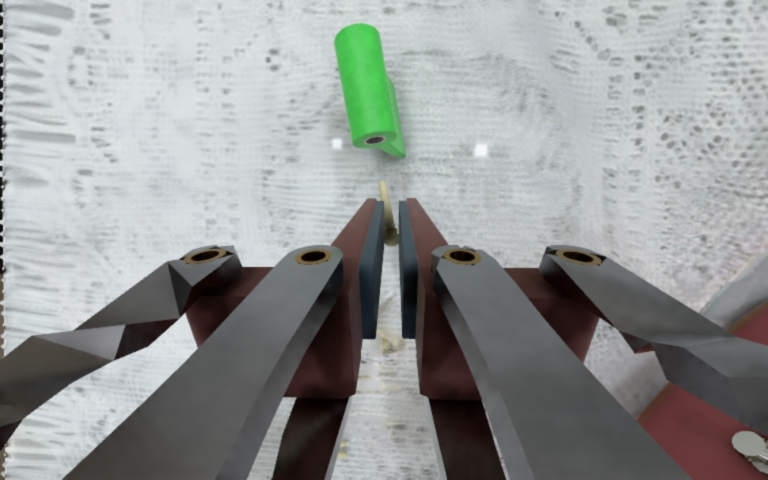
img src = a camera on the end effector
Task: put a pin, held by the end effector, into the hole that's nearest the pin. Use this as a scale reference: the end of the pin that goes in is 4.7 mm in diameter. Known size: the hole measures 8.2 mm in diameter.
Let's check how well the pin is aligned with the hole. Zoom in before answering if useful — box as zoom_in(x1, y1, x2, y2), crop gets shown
zoom_in(280, 100, 440, 260)
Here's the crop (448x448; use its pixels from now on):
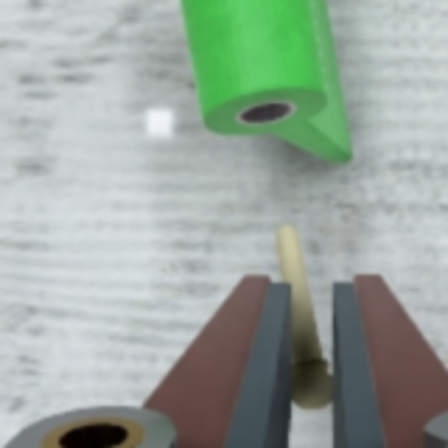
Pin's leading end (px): [285, 228]
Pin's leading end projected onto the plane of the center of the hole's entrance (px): [265, 117]
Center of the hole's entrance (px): [265, 113]
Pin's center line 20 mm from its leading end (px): [305, 346]
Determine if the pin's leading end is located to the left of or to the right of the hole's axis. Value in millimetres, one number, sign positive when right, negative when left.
0
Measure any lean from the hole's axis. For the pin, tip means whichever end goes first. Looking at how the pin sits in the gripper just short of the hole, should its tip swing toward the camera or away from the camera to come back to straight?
Its tip should swing 13° toward the camera.
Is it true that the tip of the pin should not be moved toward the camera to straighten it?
No
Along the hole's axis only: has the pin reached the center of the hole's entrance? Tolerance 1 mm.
No
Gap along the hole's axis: 18 mm
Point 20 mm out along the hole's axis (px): [288, 238]
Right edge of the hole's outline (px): [291, 108]
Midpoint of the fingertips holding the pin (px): [311, 347]
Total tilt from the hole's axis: 13 degrees
